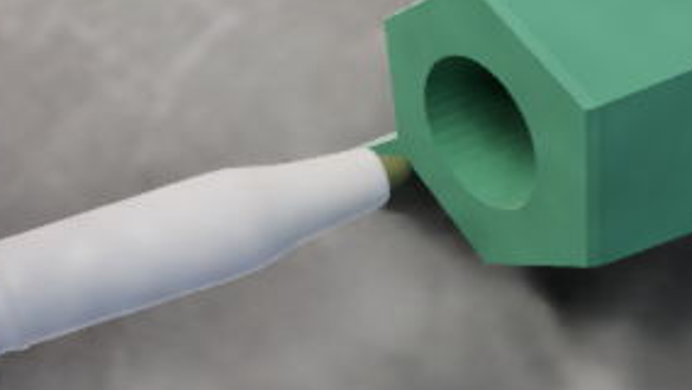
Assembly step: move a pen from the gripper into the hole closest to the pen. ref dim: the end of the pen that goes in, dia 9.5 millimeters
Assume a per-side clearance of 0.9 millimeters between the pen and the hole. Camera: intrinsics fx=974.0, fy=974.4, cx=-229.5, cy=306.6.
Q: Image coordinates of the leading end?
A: (411, 163)

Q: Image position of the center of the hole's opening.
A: (476, 133)

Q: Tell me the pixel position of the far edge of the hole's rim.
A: (437, 148)

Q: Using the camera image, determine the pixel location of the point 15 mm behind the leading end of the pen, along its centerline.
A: (193, 234)

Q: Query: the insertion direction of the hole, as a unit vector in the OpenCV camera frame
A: [0.91, -0.38, -0.18]

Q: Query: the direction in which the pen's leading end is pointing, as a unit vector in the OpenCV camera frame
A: [0.91, -0.31, -0.29]

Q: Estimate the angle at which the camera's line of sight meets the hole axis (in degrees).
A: 64°

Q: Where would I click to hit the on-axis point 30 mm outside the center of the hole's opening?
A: (50, 302)

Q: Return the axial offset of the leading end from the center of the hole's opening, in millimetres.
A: 3.3 mm

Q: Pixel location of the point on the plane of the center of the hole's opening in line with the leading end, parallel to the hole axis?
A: (459, 144)

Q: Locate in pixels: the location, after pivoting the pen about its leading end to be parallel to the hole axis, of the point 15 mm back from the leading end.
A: (202, 246)

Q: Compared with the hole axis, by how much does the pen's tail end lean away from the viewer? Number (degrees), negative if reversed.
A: +6

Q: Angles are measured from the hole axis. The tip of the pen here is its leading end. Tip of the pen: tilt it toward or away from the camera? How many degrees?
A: Away, 6°

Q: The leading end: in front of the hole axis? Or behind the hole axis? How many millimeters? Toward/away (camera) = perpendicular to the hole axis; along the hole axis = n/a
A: Behind, 2.6 mm

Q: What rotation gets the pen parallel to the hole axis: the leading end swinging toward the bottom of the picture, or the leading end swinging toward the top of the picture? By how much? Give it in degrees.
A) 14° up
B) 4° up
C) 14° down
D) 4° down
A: B

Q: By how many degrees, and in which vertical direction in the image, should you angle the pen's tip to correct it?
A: 4° up

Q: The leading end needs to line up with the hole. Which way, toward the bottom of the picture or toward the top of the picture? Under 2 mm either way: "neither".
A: neither

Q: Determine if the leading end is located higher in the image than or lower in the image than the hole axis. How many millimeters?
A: Lower, 0.3 mm
